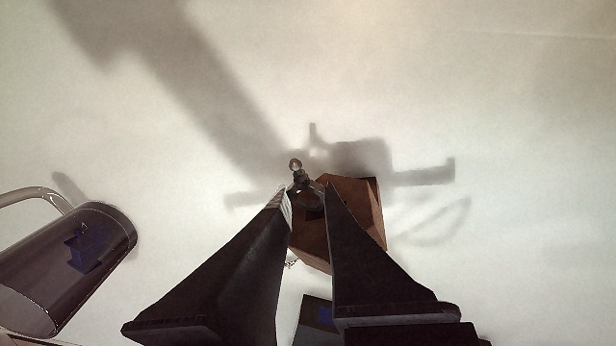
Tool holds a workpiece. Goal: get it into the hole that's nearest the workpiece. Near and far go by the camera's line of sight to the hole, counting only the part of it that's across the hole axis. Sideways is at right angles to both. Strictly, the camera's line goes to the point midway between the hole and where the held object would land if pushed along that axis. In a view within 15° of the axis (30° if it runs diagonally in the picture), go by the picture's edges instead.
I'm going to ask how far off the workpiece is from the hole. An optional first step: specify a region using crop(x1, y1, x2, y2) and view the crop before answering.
crop(240, 130, 380, 270)
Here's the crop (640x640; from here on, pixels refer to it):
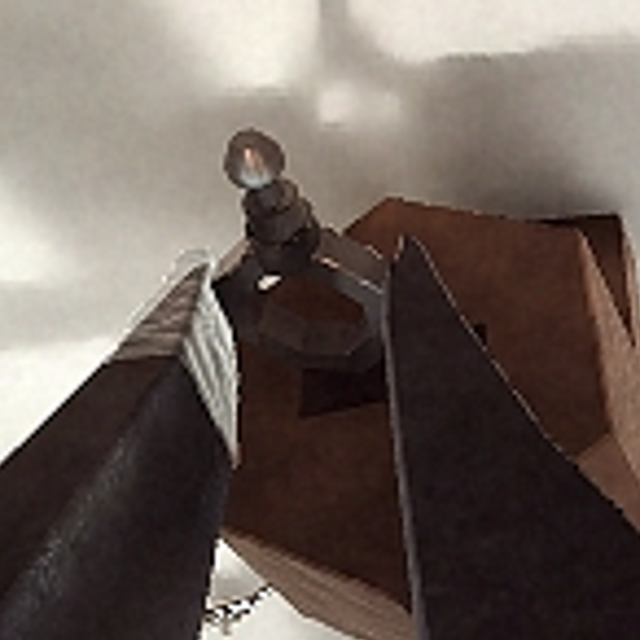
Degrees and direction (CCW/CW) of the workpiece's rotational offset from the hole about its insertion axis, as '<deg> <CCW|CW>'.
13 CW
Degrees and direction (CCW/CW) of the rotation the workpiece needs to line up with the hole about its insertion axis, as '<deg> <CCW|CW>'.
13 CCW
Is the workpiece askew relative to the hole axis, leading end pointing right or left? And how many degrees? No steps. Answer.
9° left
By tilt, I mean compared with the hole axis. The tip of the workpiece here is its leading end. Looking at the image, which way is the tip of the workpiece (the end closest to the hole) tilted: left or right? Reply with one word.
left
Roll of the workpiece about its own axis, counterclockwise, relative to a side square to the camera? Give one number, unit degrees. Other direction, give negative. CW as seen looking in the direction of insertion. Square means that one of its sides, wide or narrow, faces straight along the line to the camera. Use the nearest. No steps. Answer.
-32
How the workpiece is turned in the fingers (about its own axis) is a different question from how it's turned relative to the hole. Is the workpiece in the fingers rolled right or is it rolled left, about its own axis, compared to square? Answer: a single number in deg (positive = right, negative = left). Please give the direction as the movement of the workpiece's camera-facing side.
-13
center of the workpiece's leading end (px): (335, 355)
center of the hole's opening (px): (391, 371)
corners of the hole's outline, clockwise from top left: (301, 366), (484, 321), (490, 376), (299, 420)
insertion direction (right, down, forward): [0.41, 0.62, 0.67]
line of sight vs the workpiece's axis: 39°
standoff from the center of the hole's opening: 7 mm
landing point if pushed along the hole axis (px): (359, 386)
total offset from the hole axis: 4 mm
